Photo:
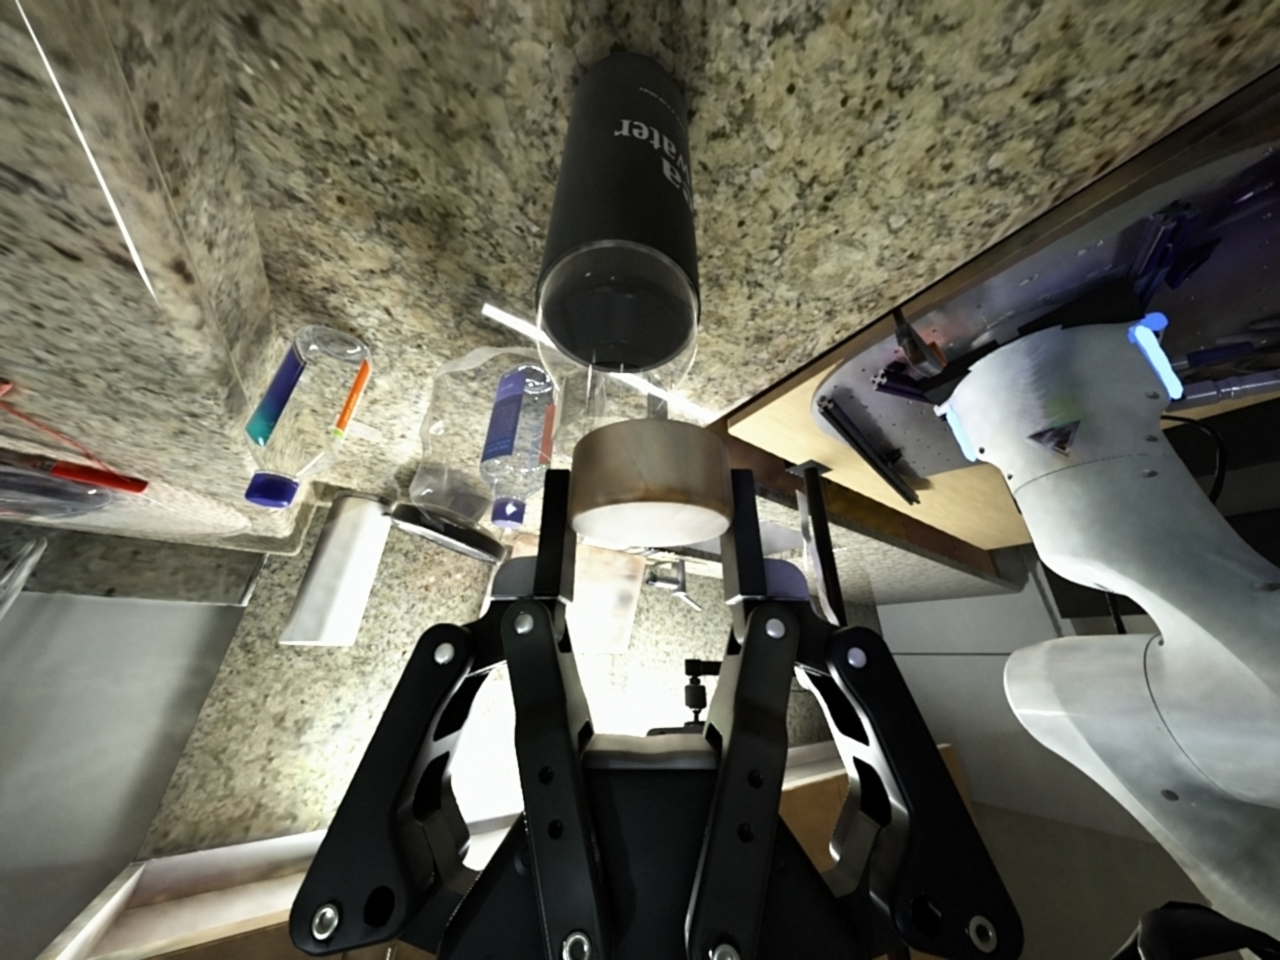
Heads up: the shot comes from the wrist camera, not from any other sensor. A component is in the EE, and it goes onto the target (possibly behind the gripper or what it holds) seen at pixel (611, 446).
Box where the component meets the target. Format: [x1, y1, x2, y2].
[460, 200, 880, 620]
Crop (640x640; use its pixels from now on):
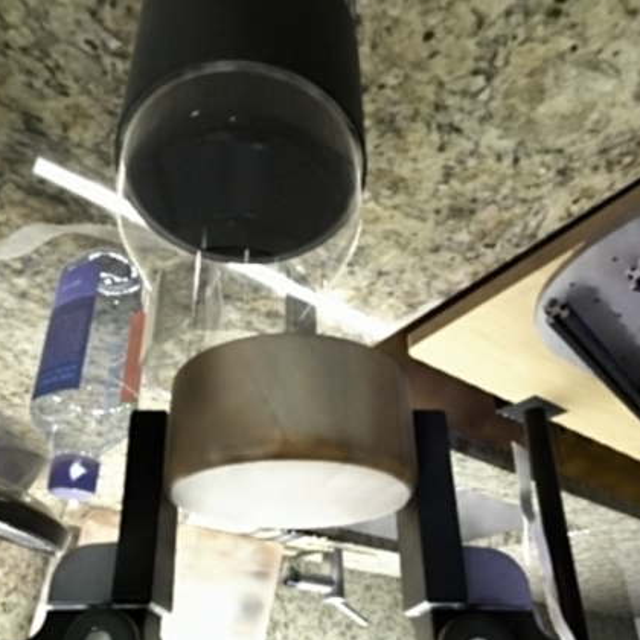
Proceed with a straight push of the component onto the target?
Not yet. Shift the component 13.5 mm left and 14.0 mm away from the camera. Then push it straight on.
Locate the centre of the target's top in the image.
[230, 375]
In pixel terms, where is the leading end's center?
[289, 394]
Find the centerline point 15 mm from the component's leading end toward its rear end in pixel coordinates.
[290, 461]
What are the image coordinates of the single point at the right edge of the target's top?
[319, 379]
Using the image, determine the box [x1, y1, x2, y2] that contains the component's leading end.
[171, 330, 408, 439]
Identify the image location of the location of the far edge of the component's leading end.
[283, 439]
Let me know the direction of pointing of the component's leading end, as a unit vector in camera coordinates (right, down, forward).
[0.01, -0.92, 0.40]
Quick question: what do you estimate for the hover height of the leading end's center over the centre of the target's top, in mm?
12.2
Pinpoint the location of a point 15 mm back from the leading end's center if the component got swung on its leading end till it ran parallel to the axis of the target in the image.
[289, 460]
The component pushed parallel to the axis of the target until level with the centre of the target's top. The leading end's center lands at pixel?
[290, 345]
